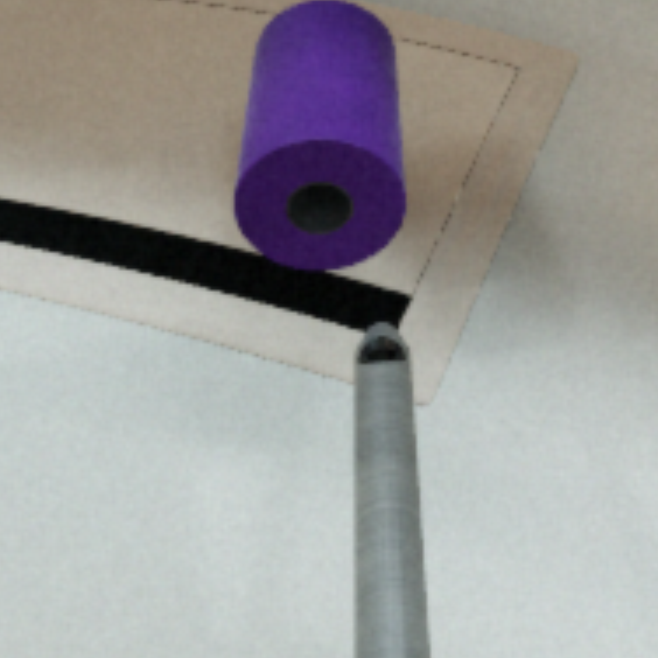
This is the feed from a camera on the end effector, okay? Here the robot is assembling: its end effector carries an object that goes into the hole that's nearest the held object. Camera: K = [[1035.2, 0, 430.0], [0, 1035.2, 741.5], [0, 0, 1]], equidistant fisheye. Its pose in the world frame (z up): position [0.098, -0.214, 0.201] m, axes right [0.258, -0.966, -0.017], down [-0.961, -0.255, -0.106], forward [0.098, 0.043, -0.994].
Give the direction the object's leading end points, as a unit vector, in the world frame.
[0.83, 0.28, -0.48]
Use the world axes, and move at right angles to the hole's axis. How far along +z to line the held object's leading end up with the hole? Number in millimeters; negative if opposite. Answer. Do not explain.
-1.0
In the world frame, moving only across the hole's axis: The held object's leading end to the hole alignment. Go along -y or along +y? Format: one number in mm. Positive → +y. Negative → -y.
9.2
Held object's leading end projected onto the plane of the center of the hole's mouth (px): (376, 198)
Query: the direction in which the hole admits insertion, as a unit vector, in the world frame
[0.90, 0.30, -0.30]
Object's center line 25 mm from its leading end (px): (385, 438)
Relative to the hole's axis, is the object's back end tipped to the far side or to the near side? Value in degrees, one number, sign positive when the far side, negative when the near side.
-11
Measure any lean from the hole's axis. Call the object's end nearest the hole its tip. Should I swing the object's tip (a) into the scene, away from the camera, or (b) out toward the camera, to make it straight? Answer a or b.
b
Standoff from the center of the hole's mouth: 34.5 mm
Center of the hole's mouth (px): (319, 208)
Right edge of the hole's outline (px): (351, 207)
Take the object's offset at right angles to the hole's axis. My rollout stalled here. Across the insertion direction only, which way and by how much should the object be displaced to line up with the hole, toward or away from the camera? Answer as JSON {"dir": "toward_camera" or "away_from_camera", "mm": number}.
{"dir": "away_from_camera", "mm": 1.9}
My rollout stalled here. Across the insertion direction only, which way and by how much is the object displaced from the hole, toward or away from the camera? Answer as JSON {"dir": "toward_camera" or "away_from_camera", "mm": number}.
{"dir": "toward_camera", "mm": 1.9}
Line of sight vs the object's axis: 33 degrees
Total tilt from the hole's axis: 11 degrees
